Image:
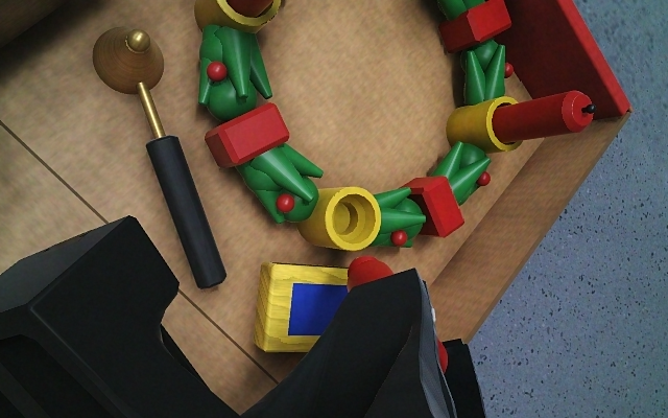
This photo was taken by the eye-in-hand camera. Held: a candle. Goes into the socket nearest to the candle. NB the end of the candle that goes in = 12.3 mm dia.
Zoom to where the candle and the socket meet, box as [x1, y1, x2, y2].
[270, 150, 480, 360]
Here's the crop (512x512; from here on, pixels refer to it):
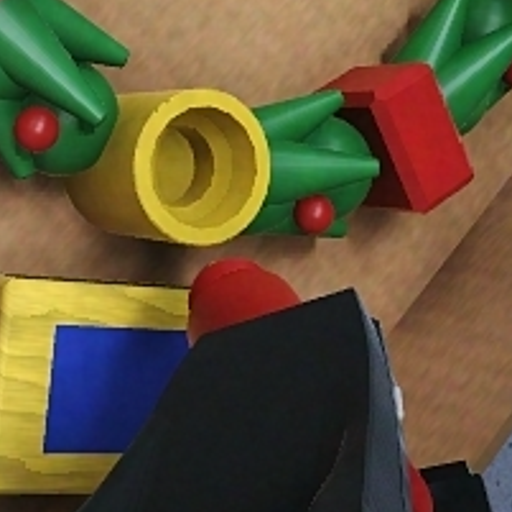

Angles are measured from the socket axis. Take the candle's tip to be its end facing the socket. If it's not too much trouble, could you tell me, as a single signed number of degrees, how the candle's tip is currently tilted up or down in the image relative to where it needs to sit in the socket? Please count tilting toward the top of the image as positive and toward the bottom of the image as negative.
+19°

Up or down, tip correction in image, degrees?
Down 19°

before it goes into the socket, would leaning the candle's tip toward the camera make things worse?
no

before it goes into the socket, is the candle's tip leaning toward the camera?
no

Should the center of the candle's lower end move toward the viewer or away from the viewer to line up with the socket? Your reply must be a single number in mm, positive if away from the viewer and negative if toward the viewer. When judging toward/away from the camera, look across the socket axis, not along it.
2

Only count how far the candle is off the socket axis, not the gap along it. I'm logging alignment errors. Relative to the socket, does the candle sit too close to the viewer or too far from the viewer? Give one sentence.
It sits too close to the viewer.

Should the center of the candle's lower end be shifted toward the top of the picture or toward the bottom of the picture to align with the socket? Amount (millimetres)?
Up, 18 mm

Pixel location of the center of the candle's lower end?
(228, 293)

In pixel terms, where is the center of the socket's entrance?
(204, 167)

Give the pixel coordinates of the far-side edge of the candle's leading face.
(267, 301)

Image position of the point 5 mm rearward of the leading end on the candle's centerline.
(236, 308)

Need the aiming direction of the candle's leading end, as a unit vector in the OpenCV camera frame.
[-0.17, -0.29, 0.94]

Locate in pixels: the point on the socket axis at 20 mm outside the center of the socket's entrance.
(276, 170)

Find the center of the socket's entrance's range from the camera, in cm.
19.8 cm

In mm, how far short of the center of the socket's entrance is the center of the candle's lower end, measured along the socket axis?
14 mm

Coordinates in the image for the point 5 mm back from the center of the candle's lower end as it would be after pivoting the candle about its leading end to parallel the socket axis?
(246, 297)

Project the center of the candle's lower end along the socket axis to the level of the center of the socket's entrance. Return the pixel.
(182, 284)
